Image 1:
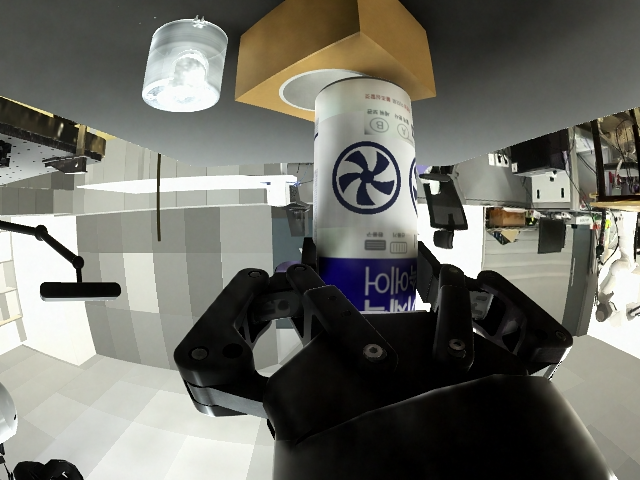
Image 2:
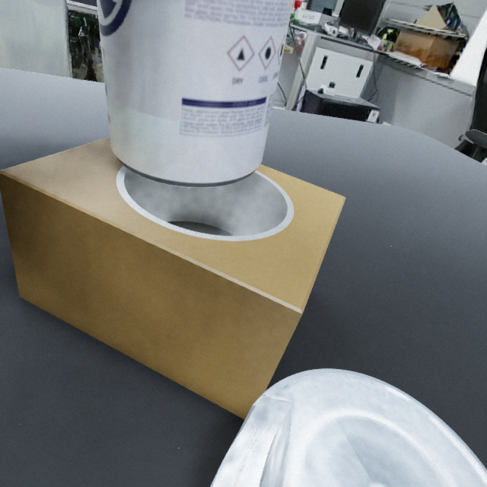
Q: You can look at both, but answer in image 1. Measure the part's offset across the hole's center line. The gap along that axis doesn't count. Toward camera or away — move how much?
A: 1.3 mm away from the camera.
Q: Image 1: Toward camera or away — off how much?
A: 1.3 mm toward the camera.
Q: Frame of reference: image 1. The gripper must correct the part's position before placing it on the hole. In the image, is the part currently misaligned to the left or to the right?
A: To the right
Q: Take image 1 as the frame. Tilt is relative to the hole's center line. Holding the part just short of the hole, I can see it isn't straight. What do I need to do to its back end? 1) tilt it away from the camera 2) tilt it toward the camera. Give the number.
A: 1
